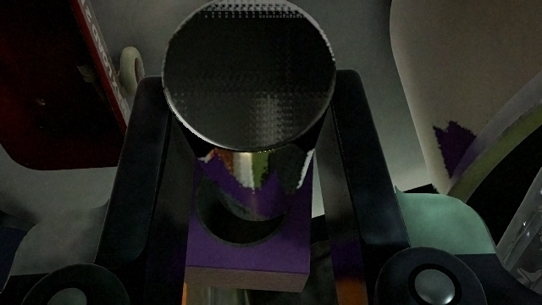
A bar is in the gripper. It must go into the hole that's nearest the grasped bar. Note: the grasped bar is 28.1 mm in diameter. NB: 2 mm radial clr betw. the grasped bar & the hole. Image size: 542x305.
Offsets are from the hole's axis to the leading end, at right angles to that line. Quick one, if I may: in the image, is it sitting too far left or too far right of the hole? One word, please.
right

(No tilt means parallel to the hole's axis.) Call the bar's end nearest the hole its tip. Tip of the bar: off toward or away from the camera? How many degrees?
Away, 6.7°

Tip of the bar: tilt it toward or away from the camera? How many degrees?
Toward, 6.7°
